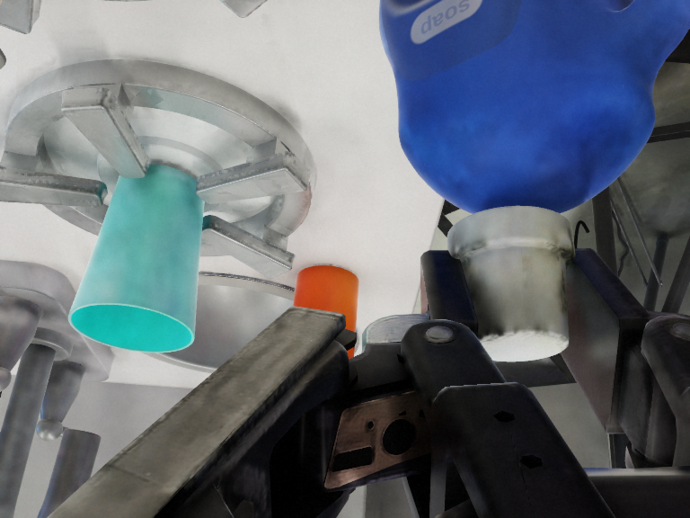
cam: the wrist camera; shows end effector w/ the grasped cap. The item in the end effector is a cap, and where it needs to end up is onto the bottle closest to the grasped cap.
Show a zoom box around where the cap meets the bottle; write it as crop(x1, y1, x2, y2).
crop(380, 150, 630, 400)
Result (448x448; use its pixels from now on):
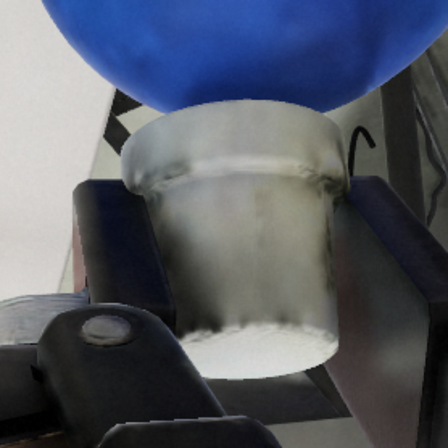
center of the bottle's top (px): (278, 96)
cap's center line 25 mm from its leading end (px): (247, 356)
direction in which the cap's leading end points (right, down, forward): [0.01, -0.91, 0.40]
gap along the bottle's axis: 5 mm
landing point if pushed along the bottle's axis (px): (229, 114)
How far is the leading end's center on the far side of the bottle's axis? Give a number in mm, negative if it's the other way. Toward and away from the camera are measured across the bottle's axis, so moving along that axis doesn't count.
3
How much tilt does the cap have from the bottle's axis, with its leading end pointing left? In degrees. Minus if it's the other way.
2
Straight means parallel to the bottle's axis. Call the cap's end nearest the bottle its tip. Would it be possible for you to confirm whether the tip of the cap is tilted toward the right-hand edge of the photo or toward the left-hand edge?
It is tilted toward the left-hand edge.
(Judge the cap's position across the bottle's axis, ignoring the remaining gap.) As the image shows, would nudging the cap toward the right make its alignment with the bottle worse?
No
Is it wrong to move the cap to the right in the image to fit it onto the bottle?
No
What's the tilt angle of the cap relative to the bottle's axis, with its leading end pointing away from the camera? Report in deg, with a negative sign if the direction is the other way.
-5
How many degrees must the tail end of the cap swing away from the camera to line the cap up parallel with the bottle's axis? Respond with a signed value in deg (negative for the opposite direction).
-5
